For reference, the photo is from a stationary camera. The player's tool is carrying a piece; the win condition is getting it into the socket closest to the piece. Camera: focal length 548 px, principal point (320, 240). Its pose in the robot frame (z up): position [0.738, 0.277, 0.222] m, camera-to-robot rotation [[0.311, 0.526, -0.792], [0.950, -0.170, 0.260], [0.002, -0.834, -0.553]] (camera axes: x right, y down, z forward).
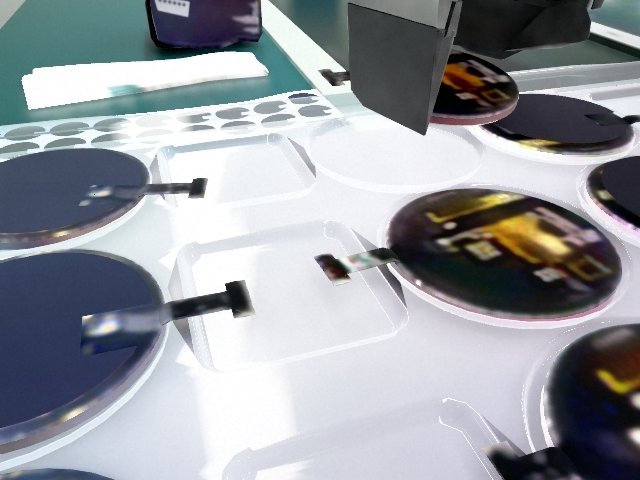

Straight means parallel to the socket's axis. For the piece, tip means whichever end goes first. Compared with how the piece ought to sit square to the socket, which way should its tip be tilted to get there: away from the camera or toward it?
Toward it
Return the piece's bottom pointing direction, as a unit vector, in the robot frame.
[-0.14, -0.04, -0.99]
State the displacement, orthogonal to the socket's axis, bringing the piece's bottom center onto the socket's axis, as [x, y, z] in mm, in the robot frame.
[5.4, -13.2, 0.0]
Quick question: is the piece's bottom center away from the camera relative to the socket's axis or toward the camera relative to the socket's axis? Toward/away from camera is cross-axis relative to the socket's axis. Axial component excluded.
away
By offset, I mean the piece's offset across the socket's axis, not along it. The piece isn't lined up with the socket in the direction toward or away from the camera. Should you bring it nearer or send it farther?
Nearer
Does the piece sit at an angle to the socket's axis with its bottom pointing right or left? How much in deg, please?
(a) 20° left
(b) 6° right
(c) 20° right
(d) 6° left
d
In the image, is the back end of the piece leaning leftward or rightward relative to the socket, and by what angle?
Rightward, 6°
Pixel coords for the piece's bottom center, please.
(433, 86)
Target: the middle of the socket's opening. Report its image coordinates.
(394, 143)
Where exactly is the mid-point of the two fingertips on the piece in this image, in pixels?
(431, 87)
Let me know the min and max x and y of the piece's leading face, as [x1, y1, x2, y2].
[351, 53, 515, 127]
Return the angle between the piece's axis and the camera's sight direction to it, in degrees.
67°
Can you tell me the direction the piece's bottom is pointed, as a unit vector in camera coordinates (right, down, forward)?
[-0.09, 0.76, 0.65]
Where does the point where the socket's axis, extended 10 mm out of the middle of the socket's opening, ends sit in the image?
(397, 108)
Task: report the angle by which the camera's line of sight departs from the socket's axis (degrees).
67°
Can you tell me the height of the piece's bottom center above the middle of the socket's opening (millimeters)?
13.1 mm
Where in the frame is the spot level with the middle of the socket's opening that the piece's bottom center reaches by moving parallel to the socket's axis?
(428, 130)
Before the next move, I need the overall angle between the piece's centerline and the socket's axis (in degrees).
9°
